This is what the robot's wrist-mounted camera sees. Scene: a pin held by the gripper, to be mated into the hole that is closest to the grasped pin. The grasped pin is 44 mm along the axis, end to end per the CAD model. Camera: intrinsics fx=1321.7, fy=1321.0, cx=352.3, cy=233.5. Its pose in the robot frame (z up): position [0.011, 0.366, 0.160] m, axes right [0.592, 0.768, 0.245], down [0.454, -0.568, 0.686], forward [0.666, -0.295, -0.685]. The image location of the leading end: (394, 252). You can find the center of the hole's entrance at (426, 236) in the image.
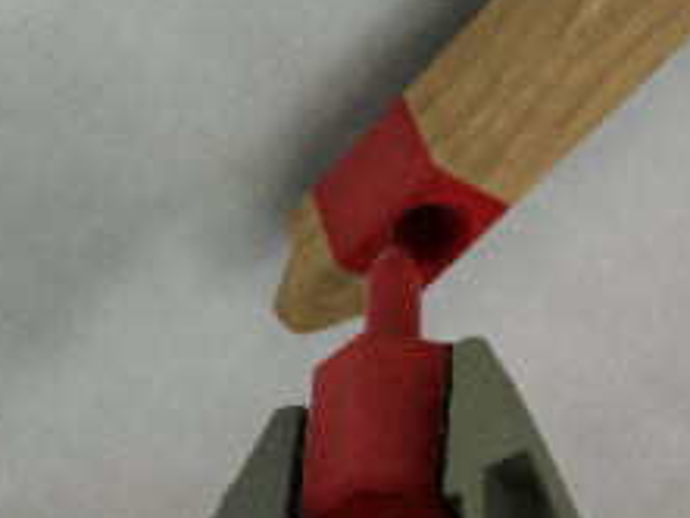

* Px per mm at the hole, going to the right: 7.4
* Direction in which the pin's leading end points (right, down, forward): [0.04, -0.67, 0.74]
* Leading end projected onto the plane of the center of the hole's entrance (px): (384, 225)
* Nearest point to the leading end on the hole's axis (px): (437, 262)
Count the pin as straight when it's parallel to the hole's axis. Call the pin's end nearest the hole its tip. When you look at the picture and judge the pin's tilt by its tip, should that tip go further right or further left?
The tip should go further left.
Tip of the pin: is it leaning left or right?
Right.
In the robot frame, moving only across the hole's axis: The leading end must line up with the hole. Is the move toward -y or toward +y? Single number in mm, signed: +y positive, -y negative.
+2.6
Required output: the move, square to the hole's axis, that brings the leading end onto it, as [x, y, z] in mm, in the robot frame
[6.5, 2.6, 0.0]
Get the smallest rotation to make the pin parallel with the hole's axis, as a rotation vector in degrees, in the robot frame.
[-11, 12, 0]
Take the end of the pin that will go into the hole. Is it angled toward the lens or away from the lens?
Away from the lens
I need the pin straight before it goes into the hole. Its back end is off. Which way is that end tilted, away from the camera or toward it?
Toward the camera.
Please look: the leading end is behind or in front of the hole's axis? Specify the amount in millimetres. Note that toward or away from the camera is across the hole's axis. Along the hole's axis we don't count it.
In front, 5.1 mm
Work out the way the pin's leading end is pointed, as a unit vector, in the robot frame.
[0.21, 0.19, -0.96]
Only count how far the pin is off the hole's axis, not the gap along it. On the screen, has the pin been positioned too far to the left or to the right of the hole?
It has been positioned too far to the left.
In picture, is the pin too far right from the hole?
No
